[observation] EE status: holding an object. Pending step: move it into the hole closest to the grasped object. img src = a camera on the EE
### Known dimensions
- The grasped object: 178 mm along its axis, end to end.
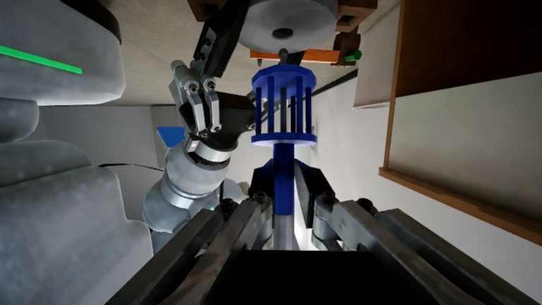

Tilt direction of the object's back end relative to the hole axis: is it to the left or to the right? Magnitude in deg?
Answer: right, 0.3 degrees
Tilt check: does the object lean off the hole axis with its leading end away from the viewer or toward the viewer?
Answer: away
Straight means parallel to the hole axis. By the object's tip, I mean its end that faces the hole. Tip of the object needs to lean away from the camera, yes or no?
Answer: No
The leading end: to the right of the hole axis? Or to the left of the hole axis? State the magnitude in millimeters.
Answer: right, 0.4 mm
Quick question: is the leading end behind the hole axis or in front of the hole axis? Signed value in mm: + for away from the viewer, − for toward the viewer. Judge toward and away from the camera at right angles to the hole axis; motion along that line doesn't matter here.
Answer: -1.6
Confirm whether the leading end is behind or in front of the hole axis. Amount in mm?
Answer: in front, 1.6 mm
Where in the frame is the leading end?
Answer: (283, 49)
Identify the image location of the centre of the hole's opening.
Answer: (282, 34)
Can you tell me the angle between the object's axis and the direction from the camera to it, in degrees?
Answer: 55.4 degrees
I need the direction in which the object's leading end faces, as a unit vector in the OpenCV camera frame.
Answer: [0.00, -1.00, 0.05]
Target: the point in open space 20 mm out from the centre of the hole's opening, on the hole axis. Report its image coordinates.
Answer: (282, 61)
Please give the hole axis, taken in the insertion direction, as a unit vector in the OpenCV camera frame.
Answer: [-0.01, -0.98, -0.18]
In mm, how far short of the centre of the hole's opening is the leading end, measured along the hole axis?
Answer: 11.4 mm
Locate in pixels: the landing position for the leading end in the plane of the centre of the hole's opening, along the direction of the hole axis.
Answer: (283, 33)
